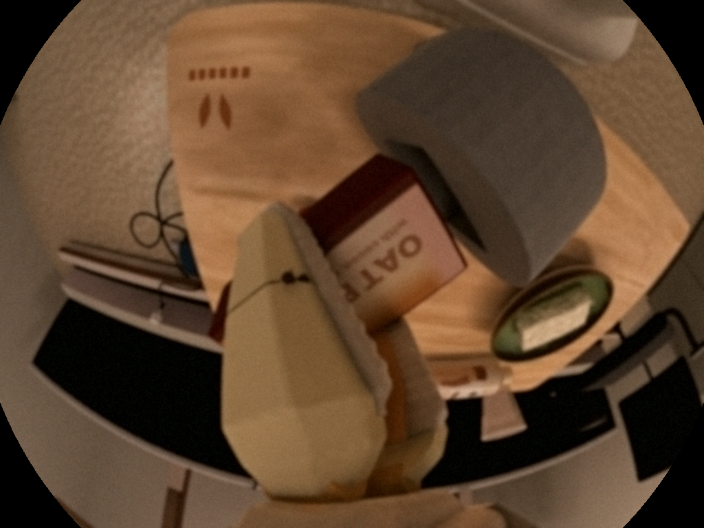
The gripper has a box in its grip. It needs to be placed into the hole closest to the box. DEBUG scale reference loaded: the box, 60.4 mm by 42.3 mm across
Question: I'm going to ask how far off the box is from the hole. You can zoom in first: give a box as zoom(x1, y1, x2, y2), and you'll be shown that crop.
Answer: zoom(290, 100, 550, 360)
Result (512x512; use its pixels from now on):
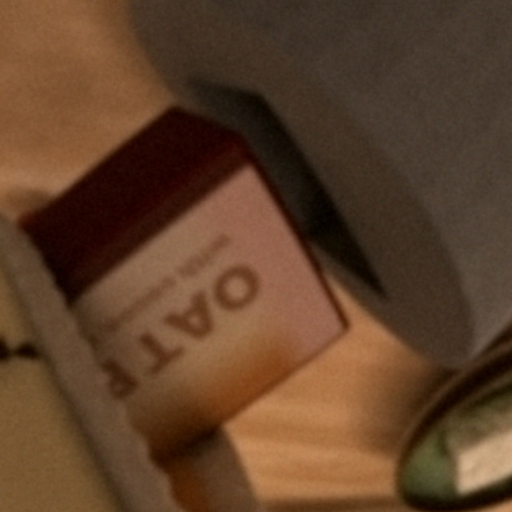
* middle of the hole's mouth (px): (290, 184)
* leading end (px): (266, 210)
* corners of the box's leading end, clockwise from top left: (173, 101), (239, 127), (354, 329), (280, 260)
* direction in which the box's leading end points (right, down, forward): [0.78, -0.60, -0.18]
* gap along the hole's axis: 8.5 mm
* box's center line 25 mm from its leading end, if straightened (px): (191, 277)
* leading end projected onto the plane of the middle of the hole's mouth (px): (291, 188)

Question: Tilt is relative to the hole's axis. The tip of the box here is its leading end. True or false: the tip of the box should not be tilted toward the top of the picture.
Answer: False

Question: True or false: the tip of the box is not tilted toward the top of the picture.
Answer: True

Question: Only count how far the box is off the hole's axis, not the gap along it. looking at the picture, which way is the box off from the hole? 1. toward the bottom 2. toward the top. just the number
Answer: 1

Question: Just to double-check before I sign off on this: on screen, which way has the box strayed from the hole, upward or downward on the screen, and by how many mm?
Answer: Downward, 0.8 mm

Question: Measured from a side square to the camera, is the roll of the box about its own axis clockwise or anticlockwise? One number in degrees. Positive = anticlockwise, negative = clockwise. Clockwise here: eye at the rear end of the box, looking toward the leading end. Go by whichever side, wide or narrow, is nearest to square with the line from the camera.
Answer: -31

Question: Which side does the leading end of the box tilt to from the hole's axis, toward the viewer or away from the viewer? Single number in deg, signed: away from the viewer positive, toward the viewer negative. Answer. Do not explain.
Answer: 1

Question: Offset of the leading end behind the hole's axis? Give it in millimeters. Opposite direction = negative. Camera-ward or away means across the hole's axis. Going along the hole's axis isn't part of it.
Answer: 1.9
